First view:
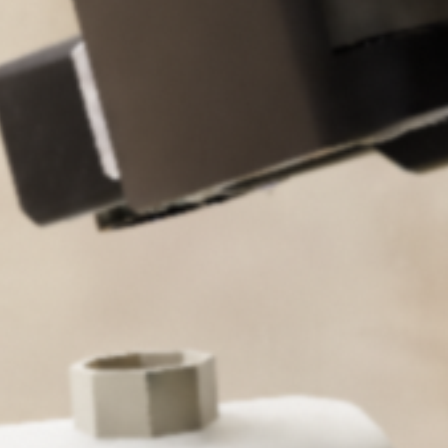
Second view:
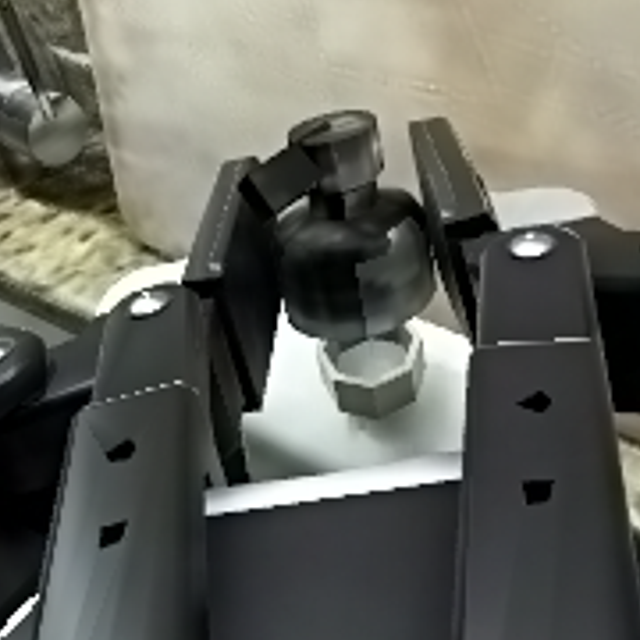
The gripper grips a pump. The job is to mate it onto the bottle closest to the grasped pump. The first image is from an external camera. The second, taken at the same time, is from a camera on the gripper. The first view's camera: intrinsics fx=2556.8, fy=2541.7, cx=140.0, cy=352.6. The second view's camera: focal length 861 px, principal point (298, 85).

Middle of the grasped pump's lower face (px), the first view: (183, 212)
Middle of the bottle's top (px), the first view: (142, 361)
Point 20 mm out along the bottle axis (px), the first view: (130, 216)
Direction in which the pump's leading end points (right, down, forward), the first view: [0.27, 0.96, -0.05]
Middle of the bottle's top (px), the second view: (368, 342)
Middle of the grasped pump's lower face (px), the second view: (361, 299)
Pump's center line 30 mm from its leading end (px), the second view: (331, 127)
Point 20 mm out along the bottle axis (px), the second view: (352, 264)
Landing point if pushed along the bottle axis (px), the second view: (377, 381)
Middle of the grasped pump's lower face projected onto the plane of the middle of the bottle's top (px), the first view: (194, 363)
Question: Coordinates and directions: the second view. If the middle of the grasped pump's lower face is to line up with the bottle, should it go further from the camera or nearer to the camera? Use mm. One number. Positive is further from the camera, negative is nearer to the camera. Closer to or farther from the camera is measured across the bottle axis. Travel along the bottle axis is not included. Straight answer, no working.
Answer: 9
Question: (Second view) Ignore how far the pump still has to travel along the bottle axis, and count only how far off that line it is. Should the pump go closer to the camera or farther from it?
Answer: Farther
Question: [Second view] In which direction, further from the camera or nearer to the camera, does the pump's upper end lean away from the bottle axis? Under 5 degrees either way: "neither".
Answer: Further
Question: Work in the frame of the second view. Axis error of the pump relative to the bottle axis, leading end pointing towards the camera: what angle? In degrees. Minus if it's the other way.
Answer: 16
